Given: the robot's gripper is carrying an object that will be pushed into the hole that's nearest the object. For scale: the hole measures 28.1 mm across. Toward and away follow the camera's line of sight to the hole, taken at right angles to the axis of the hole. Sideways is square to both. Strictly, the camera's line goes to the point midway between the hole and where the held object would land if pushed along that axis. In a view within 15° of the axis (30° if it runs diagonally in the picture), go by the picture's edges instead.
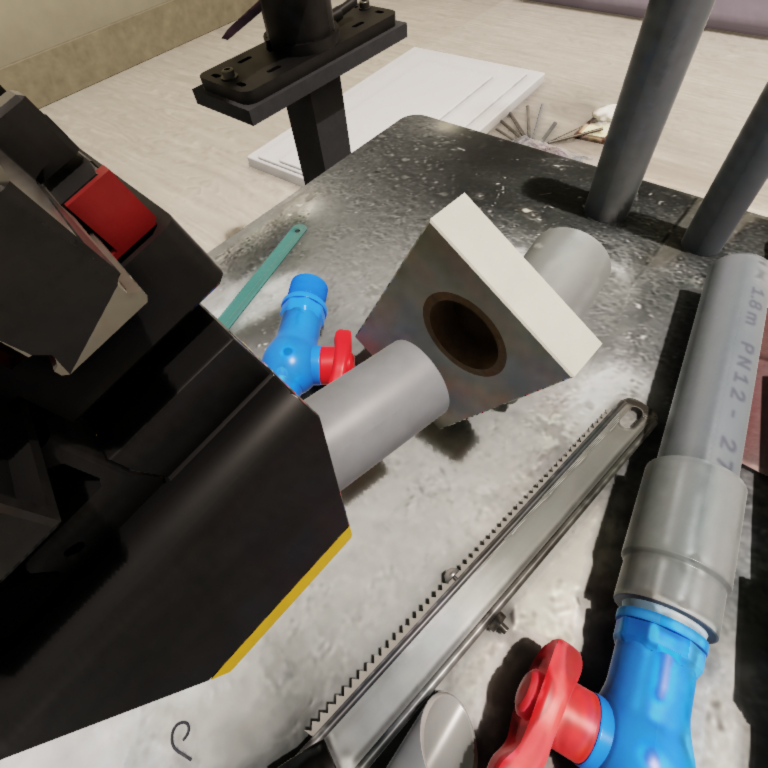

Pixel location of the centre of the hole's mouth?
[462, 336]
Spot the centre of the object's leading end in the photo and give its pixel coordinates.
[419, 377]
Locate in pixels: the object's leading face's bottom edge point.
[445, 412]
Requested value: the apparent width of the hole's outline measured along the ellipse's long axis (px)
85 px
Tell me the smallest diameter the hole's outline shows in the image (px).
47 px
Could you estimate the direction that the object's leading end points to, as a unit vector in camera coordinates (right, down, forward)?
[0.77, -0.53, 0.35]
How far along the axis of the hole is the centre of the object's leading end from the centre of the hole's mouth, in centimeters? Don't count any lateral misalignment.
2.13 cm
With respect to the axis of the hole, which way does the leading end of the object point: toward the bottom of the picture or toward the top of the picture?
Down
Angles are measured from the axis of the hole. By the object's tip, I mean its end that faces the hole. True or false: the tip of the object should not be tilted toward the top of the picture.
False
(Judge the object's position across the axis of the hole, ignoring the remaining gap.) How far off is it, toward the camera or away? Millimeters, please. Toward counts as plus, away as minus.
-1.0 mm
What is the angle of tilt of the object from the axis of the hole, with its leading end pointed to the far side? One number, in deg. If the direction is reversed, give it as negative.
-0.4
